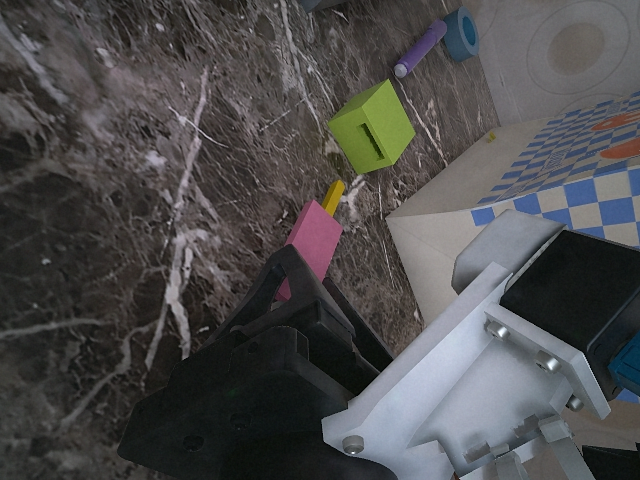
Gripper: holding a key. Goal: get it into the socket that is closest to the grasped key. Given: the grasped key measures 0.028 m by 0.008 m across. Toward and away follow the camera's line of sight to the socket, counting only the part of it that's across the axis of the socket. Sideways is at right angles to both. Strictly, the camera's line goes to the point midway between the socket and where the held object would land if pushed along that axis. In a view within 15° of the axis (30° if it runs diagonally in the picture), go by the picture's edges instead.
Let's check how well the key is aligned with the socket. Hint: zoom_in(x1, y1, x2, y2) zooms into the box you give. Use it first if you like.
zoom_in(250, 110, 450, 310)
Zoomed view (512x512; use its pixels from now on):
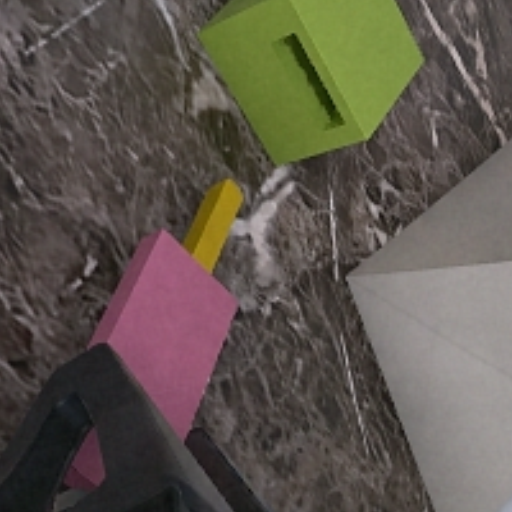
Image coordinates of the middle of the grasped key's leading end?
[229, 186]
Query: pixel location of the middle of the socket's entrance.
[308, 84]
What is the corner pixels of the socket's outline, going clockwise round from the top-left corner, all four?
[269, 43], [295, 32], [345, 124], [320, 132]
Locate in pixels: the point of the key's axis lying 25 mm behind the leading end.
[199, 252]
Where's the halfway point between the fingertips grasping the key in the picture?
[137, 407]
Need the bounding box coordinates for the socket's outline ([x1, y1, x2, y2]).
[269, 32, 345, 132]
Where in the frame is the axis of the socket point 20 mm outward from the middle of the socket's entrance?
[275, 123]
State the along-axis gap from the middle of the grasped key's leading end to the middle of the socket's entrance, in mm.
34.7 mm
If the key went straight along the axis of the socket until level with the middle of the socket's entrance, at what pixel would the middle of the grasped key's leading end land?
[286, 116]
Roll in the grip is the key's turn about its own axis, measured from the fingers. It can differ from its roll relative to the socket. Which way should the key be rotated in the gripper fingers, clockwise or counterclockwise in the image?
Clockwise
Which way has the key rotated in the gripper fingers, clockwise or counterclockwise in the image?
Counterclockwise
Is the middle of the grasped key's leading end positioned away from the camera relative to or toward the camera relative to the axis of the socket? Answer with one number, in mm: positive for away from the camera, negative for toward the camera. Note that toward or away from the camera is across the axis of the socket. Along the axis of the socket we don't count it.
+13.5
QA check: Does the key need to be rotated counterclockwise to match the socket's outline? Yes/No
No
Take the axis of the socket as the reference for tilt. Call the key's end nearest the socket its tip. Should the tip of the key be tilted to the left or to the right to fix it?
The tip should be tilted to the right.
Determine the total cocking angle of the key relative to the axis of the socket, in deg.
12°
